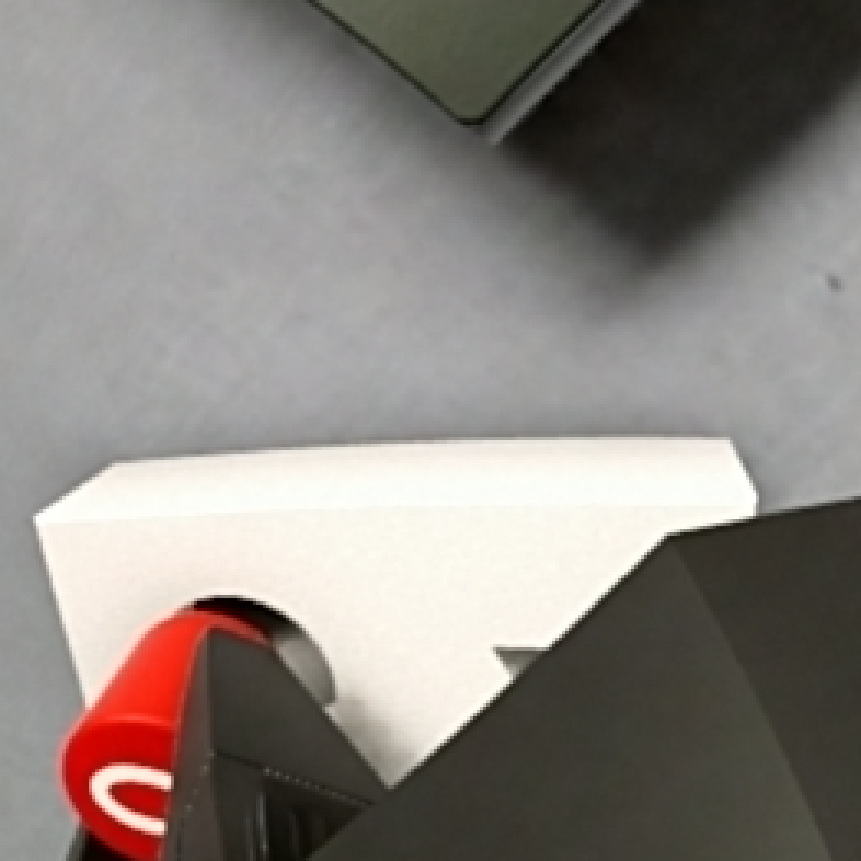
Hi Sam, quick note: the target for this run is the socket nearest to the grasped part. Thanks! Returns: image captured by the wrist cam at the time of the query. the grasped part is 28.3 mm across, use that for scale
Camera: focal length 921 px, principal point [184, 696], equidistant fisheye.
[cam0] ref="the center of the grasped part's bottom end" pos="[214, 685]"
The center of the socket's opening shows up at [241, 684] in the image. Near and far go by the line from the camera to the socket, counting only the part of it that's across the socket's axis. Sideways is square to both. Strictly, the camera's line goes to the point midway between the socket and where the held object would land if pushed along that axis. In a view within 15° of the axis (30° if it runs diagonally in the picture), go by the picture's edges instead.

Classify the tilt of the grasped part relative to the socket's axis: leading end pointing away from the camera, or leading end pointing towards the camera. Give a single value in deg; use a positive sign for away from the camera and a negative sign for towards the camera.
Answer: -1
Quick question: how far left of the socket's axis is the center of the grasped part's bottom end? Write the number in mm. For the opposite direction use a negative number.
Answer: 3.4
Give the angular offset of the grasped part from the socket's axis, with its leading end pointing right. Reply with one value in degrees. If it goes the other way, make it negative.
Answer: -5
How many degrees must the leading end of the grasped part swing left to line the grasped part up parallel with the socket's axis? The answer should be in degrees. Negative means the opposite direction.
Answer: -5
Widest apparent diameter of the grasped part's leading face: 177 px
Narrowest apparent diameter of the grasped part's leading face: 136 px
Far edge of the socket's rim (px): [197, 743]
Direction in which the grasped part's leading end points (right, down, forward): [0.33, -0.57, 0.75]
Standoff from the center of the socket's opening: 2.3 mm
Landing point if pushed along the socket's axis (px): [219, 678]
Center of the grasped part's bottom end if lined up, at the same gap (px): [236, 691]
